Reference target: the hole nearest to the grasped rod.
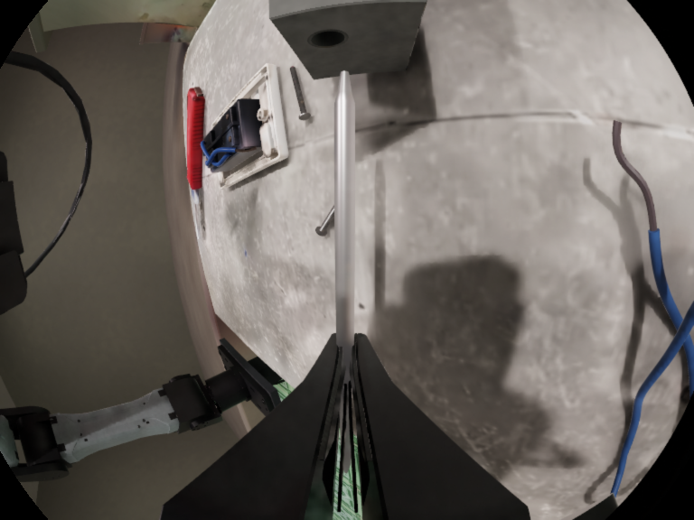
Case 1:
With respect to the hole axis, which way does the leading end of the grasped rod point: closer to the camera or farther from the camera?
farther
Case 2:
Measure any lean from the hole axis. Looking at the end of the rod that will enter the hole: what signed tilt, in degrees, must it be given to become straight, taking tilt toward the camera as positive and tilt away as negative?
2°
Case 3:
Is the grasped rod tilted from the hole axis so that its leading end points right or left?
right
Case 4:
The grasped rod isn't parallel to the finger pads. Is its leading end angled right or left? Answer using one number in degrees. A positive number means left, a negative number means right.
0
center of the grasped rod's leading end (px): [344, 72]
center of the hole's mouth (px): [328, 39]
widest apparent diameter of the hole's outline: 34 px
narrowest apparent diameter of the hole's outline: 15 px
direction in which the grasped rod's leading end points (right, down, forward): [0.00, -0.97, -0.26]
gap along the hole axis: 12.2 mm
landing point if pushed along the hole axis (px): [340, 38]
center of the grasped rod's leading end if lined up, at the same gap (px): [331, 73]
